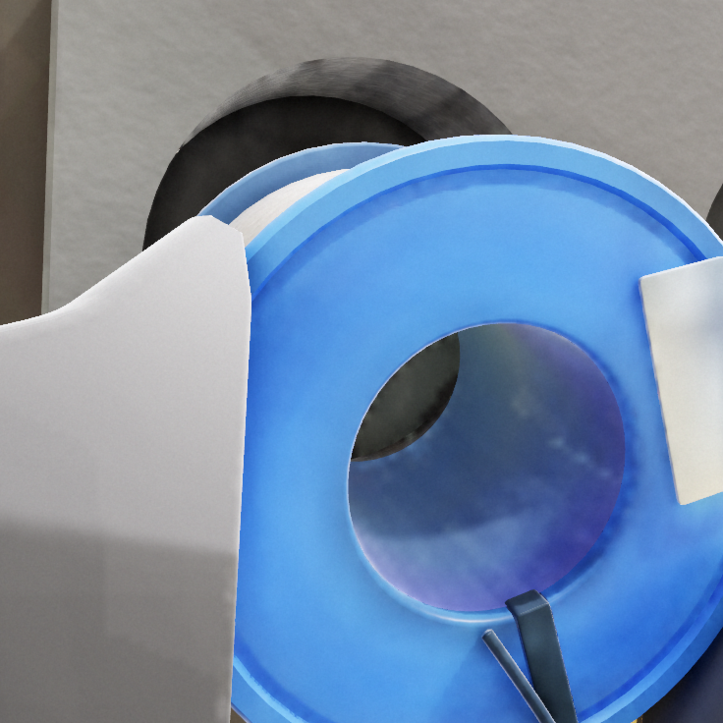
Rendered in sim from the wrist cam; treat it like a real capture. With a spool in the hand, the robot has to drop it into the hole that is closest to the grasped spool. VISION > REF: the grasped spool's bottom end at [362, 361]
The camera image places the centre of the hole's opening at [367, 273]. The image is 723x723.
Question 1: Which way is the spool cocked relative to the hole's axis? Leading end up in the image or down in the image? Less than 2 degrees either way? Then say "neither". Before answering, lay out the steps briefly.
Leading end at [362, 361]
30 mm back along its center line: [450, 434]
If it were straight, that would be at [458, 377]
The difference has a component of 56.7 px down in the image
At about 12.12 px/mm, that's 56.7 / 12.12 = 4.7 mm
Its rear end leans asin(4.7 / 30) = 9° that way, so its leading end points up in the image
Final answer: up
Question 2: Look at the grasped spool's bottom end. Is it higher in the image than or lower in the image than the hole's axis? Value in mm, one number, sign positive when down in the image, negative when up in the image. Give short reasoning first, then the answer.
Leading end at [362, 361], hole at [367, 273]
Gap along the axis ≈ 12.1 mm
Pushed straight in, it lands at [335, 357]
Its miss has a component of 83.2 px down in the image
Scale that way ≈ 8.37 px/mm
Offset = 83.2 / 8.37 = 9.9 mm
Final answer: 9.9
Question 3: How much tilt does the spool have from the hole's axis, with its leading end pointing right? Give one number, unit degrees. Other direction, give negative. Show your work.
Leading end at [362, 361]
30 mm back along its center line: [450, 434]
If it were straight, that would be at [458, 377]
The difference has a component of 6.3 px left
At about 11.39 px/mm, that's 6.3 / 11.39 = 0.6 mm
Its rear end leans asin(0.6 / 30) = 1° that way, so its leading end points right
Final answer: 1
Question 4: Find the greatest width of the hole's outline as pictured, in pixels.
435 px
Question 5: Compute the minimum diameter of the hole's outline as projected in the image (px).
419 px
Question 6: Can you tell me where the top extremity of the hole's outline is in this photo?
[367, 57]
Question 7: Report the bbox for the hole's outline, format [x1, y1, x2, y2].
[141, 56, 563, 491]
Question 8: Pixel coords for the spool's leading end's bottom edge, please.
[354, 569]
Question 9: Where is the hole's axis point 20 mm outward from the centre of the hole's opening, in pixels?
[419, 267]
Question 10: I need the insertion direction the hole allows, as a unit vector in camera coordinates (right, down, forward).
[-0.35, 0.01, 0.94]
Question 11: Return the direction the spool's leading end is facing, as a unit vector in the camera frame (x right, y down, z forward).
[-0.33, -0.15, 0.93]
